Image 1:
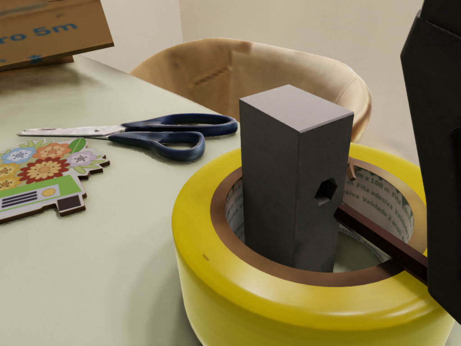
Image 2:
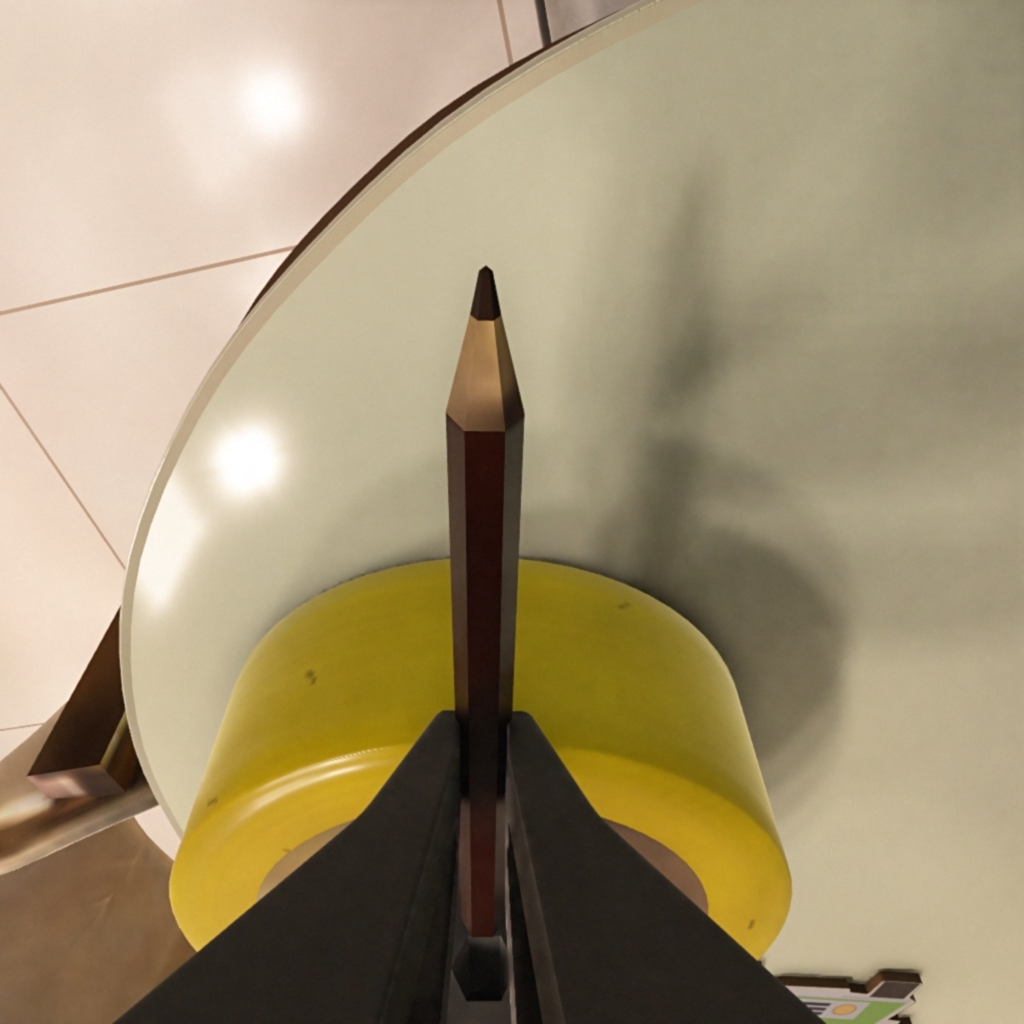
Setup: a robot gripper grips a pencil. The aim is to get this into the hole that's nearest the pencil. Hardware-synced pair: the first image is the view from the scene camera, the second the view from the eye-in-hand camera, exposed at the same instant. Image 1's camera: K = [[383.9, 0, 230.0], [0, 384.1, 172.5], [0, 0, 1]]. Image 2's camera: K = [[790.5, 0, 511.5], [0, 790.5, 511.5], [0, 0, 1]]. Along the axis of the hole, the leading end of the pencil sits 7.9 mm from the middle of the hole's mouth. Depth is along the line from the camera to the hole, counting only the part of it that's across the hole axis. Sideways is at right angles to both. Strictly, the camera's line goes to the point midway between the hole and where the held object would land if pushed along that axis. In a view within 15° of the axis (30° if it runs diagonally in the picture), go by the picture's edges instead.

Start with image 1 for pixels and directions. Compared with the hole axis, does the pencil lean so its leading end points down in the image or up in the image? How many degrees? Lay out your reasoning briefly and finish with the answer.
Leading end at (340, 212)
30 mm back along its center line: (409, 259)
If it were straight, that would be at (409, 259)
The difference has a component of 0.3 px up in the image
At about 3.14 px/mm, that's 0.3 / 3.14 = 0.1 mm
Its tail end leans asin(0.1 / 30) = 0° that way
Final answer: 0 deg

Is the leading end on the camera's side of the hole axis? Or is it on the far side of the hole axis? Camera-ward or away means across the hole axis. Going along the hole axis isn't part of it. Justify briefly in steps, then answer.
Image 1: leading end at (340, 212), hole at (326, 191)
Image 2: leading end at (482, 918), hole at (483, 967)
Let g be the gap along the axis, d the offset away from image 1's camera, and s the offset downward in image 1
s ≈ 3.4 mm
In image 1 it looks 8.6 mm out along the axis: 0.83 g + 0.56 d - 0.01 s = 8.6
In image 2 it looks -0.1 mm across the axis (right is positive): -0.69 d + 0.73 s = -0.1
Solving: g = 7.9 mm, d = 3.7 mm
Final answer: far side

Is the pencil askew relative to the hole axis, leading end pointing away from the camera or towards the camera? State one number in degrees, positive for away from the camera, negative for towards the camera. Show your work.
Leading end at (340, 212)
30 mm back along its center line: (409, 259)
If it were straight, that would be at (409, 259)
The difference has a component of 0.7 px towards the camera
At about 1.19 px/mm, that's 0.7 / 1.19 = 0.6 mm
Its tail end leans asin(0.6 / 30) = 1° that way, so its leading end points away from the camera
Final answer: 1
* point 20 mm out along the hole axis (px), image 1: (367, 218)
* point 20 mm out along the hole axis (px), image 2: (482, 913)
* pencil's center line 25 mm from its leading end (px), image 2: (483, 845)
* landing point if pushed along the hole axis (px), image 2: (483, 938)
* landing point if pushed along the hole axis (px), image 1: (325, 201)
